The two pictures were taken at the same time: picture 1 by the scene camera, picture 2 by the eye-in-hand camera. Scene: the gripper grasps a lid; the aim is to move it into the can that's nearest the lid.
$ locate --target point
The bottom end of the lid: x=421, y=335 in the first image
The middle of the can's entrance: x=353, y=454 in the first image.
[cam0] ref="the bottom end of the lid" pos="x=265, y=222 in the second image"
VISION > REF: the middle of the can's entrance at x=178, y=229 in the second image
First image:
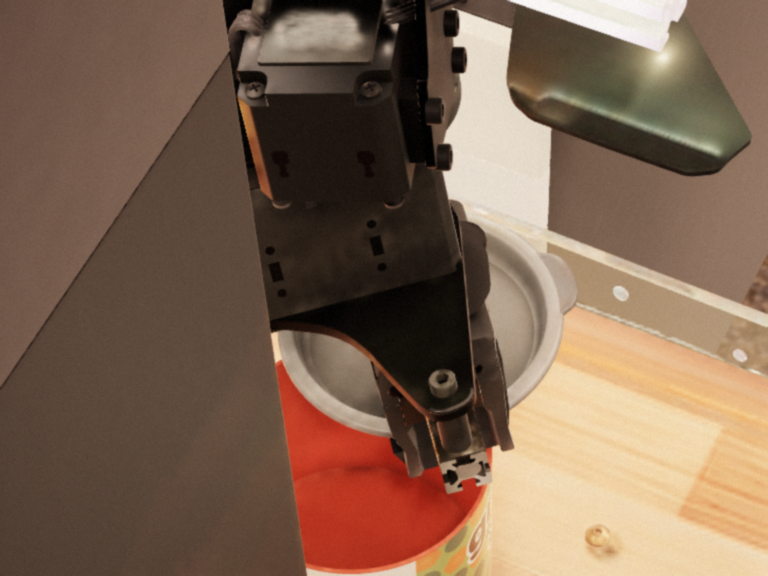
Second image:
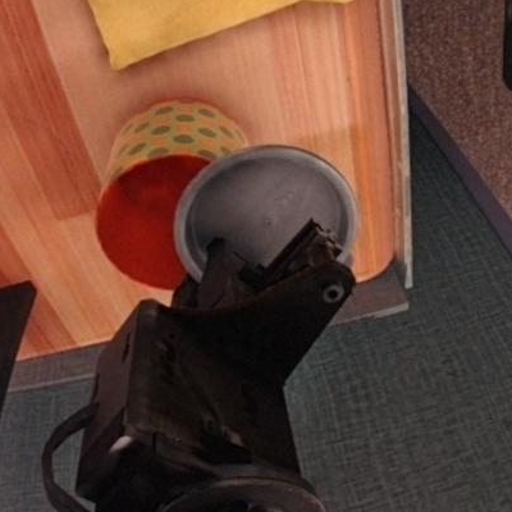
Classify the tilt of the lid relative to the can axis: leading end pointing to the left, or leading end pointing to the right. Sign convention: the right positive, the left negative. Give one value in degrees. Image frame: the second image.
+1

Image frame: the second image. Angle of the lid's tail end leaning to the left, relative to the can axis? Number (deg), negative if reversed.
+1

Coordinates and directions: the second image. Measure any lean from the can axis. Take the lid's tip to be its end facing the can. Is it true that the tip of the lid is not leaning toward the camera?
Yes

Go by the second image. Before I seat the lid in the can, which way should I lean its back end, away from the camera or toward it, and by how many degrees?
Away from the camera, by 4 degrees.

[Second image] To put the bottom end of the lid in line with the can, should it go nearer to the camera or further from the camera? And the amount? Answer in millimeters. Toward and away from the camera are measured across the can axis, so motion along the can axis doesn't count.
4 mm further

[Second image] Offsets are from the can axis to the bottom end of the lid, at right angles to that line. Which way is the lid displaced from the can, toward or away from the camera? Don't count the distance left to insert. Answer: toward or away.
toward
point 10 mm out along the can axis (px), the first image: x=352, y=429
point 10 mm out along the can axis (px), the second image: x=178, y=246
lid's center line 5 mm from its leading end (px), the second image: x=267, y=230
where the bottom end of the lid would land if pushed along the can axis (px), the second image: x=263, y=212
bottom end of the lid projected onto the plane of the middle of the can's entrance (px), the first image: x=422, y=351

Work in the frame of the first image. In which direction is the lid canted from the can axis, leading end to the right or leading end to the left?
right

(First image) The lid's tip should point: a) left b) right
a
